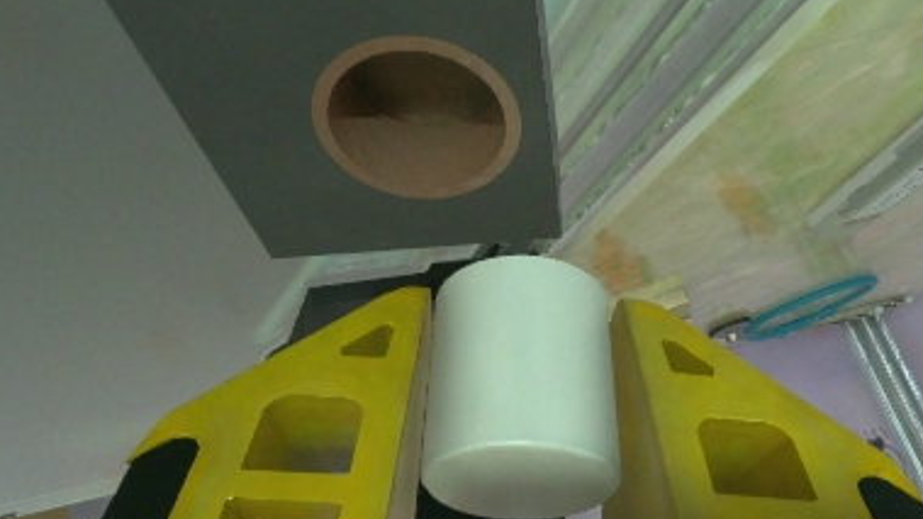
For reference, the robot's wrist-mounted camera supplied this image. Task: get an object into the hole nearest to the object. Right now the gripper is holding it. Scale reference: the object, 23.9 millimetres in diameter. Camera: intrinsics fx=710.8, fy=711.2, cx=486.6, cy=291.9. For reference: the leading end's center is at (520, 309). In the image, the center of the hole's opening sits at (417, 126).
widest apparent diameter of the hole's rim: 181 px
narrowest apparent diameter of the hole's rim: 136 px
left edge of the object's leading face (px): (435, 303)
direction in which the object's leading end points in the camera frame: [0.03, -0.81, 0.59]
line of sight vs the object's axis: 55°

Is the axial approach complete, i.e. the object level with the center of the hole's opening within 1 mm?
no
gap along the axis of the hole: 29.2 mm
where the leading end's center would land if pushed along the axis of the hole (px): (522, 162)

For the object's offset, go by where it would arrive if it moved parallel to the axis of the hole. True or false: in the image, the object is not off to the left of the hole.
True

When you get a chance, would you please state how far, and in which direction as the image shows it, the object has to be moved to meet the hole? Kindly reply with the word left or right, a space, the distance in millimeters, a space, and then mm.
left 17.3 mm

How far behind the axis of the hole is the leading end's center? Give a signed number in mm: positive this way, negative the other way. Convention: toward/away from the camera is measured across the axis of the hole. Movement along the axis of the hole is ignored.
5.8

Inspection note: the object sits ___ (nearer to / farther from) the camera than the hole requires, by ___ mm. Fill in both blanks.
Farther from, 5.8 mm
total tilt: 1°
